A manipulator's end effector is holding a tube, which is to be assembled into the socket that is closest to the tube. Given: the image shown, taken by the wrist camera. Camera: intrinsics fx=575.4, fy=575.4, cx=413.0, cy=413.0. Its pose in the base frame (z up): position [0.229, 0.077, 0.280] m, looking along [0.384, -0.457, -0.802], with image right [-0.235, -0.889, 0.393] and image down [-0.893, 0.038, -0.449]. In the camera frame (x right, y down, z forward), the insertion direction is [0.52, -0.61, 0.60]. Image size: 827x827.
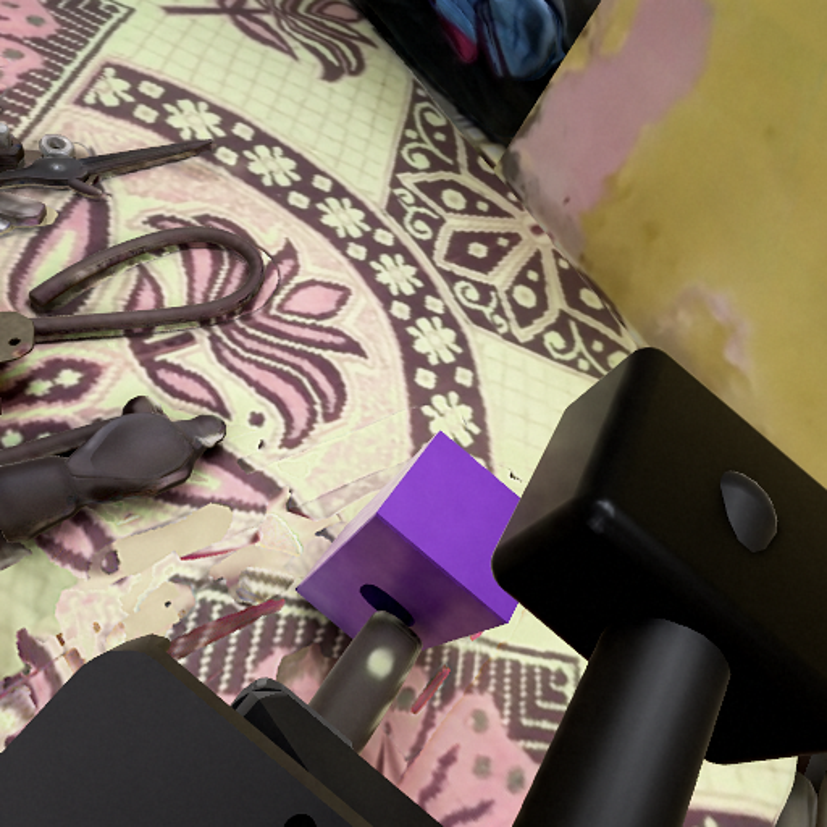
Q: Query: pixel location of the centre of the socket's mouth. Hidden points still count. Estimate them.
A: [386, 606]
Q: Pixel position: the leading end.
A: [399, 627]
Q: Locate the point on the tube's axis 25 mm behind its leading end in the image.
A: [352, 699]
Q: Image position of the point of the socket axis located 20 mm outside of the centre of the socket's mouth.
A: [350, 660]
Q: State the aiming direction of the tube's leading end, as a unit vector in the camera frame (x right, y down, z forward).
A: [0.53, -0.62, 0.58]
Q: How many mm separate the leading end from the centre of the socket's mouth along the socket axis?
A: 3 mm
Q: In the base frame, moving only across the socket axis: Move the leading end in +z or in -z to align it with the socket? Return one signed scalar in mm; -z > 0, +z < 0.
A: 1
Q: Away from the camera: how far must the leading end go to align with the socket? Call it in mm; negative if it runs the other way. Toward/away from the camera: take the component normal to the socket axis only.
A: 0
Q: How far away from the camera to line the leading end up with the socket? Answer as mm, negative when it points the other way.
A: 0
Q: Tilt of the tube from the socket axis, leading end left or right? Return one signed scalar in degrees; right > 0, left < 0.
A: 0
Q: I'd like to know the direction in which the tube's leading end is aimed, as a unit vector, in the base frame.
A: [0.65, -0.76, 0.02]
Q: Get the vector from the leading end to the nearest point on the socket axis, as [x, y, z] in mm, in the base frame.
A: [5.2, 4.6, -1.4]
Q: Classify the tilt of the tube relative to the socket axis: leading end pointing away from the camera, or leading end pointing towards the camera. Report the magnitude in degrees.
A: Towards, 1°
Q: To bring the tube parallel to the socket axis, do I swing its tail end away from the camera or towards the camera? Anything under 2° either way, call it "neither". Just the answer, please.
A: neither
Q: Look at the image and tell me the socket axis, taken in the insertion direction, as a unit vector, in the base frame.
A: [0.66, -0.75, 0.00]
